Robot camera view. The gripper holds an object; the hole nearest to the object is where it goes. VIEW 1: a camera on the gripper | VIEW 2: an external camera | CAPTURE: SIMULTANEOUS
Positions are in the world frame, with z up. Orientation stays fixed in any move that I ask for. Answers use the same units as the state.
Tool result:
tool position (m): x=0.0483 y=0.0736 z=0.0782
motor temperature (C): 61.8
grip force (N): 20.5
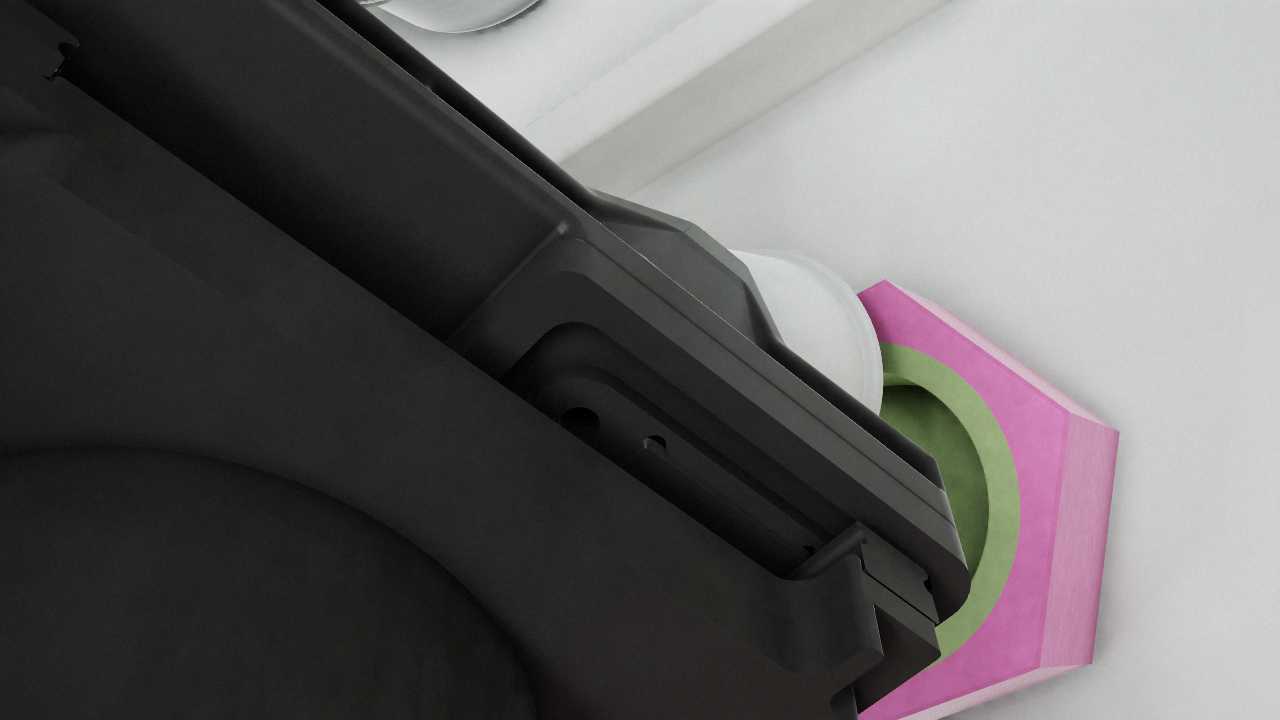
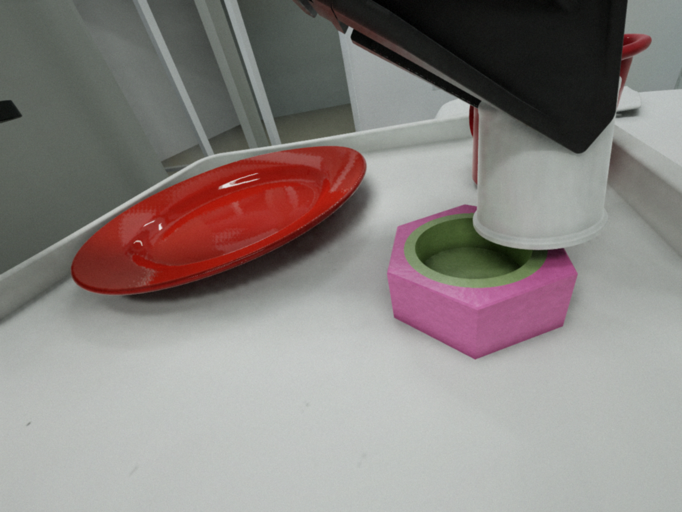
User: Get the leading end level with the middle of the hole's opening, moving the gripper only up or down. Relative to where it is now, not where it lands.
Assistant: x=0.0000 y=0.0000 z=-0.0080
